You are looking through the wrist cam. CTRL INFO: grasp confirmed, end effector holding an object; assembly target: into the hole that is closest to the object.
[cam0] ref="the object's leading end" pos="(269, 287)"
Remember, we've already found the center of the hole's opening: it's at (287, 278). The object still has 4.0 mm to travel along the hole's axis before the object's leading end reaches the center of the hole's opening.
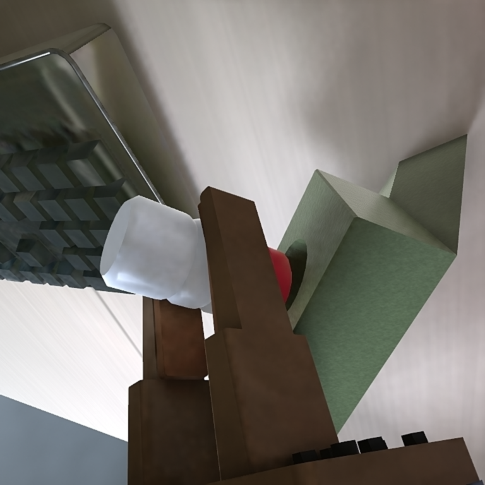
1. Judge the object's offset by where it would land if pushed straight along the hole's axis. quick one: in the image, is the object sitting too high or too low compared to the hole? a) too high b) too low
b
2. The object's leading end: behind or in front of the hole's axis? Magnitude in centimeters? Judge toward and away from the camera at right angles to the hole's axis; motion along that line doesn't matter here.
0.01 cm behind
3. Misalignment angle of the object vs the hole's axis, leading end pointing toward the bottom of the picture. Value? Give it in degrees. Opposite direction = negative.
-0.2
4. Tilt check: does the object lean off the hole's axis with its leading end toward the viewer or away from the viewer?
Away
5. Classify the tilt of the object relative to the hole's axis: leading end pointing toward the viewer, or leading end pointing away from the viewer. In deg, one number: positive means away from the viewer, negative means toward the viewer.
16.6
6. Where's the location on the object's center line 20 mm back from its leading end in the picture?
(206, 267)
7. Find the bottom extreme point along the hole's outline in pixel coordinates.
(273, 319)
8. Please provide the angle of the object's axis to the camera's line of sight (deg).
56.8
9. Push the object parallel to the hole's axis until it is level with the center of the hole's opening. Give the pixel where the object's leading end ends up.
(282, 292)
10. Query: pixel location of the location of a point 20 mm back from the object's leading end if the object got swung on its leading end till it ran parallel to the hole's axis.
(201, 264)
